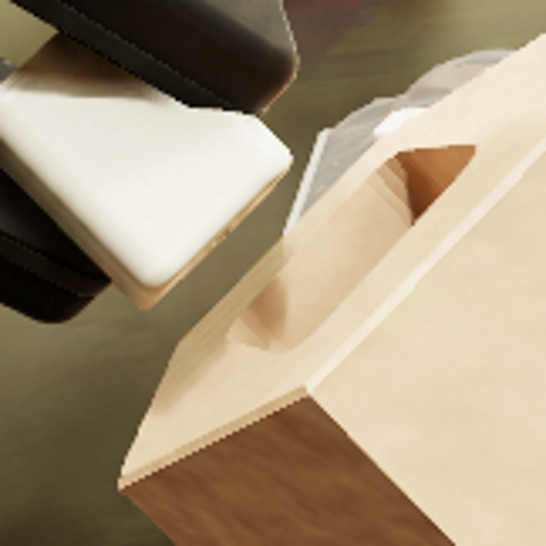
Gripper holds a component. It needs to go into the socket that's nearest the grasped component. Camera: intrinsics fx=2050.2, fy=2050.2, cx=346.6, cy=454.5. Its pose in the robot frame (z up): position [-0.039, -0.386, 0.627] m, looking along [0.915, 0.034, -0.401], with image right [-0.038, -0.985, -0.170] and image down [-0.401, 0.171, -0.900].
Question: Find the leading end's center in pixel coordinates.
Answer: (218, 240)
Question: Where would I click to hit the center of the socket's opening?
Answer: (346, 245)
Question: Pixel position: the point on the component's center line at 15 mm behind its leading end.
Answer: (67, 86)
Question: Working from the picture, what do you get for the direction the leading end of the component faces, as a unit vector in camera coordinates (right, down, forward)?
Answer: [0.70, 0.71, 0.10]
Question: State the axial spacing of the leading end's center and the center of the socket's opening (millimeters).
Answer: 6 mm
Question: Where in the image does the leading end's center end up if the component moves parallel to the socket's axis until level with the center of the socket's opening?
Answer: (276, 300)
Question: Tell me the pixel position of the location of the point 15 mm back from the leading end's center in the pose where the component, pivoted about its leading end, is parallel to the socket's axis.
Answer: (68, 84)
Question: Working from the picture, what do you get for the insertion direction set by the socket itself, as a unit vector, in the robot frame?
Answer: [-0.05, -0.53, -0.84]
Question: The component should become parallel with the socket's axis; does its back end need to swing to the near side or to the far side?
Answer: near side
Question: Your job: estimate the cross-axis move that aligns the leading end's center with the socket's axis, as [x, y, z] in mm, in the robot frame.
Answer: [-1.5, -5.7, 3.7]
